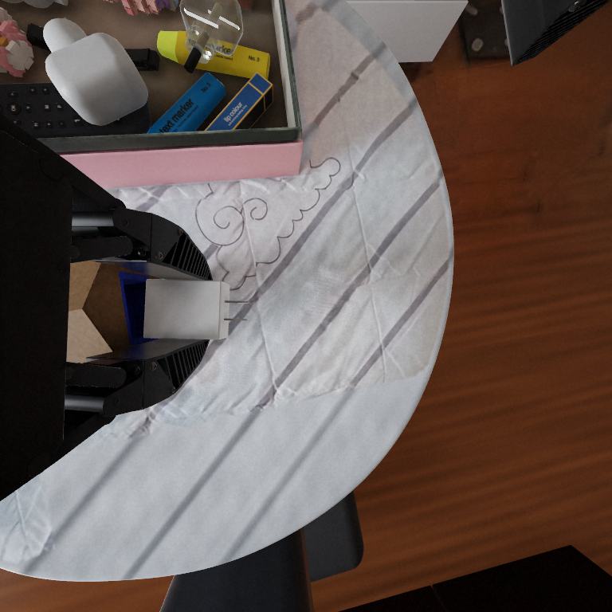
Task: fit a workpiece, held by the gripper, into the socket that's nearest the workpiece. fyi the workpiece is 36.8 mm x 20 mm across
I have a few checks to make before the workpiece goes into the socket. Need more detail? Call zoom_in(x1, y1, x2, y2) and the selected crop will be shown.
zoom_in(90, 220, 280, 410)
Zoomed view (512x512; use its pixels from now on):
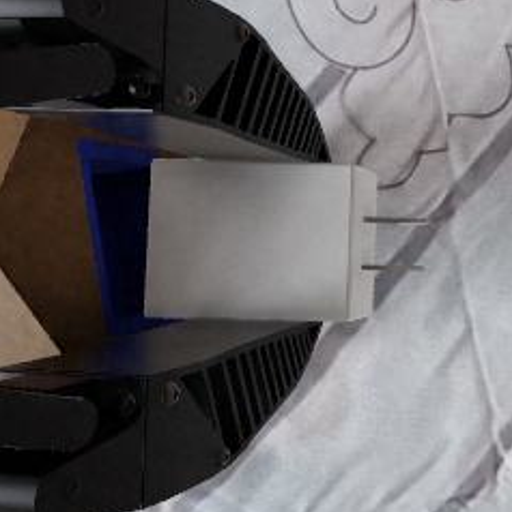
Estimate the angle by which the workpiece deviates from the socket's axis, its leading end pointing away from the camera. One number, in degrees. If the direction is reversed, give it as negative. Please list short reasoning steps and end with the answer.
If it were straight, the workpiece would be seen about 54° from end-on
It's seen about 61° from end-on
Its back end leans 61 - 54 = 7° farther from the camera, so its leading end points closer to the camera
Final answer: -7
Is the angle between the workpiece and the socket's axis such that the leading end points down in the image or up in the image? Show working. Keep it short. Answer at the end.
Leading end at (169, 238)
50 mm back along its center line: (376, 243)
If it were straight, that would be at (364, 203)
The difference has a component of 42.8 px down in the image
At about 4.16 px/mm, that's 42.8 / 4.16 = 10.3 mm
Its back end leans asin(10.3 / 50) = 12° that way, so its leading end points up in the image
Final answer: Up
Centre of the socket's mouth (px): (134, 237)
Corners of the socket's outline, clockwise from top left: (87, 156), (153, 165), (176, 309), (112, 319)
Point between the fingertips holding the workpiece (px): (280, 240)
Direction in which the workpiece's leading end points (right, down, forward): [-1.00, -0.02, -0.02]
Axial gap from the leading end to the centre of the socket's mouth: 8.8 mm
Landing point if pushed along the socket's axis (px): (136, 244)
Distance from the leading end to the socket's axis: 1.9 mm
